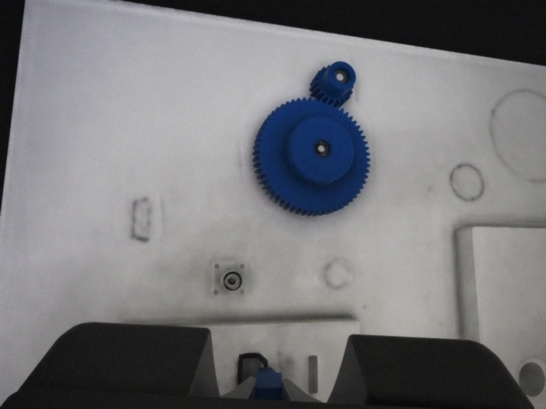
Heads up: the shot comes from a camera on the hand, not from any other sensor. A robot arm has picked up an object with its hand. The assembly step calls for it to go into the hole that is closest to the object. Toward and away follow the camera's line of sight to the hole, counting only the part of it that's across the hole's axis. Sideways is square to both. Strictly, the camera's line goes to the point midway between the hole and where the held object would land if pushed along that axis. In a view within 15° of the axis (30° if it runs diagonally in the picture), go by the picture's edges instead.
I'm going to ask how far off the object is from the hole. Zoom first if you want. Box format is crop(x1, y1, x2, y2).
crop(220, 309, 320, 409)
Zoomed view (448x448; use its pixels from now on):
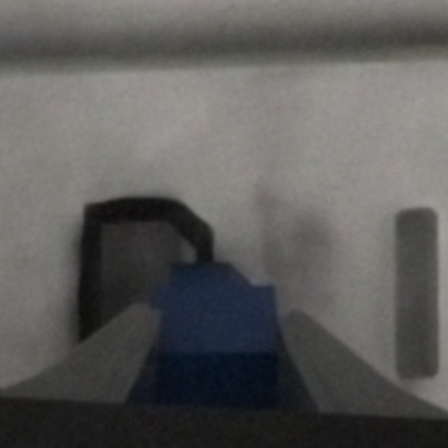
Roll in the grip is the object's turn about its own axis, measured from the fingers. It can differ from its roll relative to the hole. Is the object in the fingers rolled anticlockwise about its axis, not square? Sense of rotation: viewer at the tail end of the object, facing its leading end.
yes
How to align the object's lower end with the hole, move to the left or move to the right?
left
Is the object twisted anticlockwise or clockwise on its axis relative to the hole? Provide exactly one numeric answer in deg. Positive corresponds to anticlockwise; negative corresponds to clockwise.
1
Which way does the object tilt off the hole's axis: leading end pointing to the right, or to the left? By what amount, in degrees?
right, 13 deg
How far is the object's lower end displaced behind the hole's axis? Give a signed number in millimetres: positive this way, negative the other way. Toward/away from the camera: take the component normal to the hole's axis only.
5.9
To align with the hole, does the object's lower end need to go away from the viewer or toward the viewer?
toward
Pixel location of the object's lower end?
[216, 351]
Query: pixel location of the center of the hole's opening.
[148, 315]
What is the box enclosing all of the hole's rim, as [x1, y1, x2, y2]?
[98, 220, 197, 415]
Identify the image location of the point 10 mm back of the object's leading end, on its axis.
[215, 396]
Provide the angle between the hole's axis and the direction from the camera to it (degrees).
20 deg
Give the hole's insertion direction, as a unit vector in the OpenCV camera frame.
[-0.23, 0.14, 0.96]
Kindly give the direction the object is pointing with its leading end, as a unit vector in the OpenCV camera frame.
[0.00, 0.07, 1.00]
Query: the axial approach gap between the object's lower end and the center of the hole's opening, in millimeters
2.5 mm
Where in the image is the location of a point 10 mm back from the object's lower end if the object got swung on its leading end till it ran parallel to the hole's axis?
[238, 388]
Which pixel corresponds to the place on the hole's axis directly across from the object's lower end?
[152, 324]
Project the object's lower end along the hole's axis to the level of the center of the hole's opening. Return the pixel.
[210, 342]
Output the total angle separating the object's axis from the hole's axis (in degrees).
13 deg
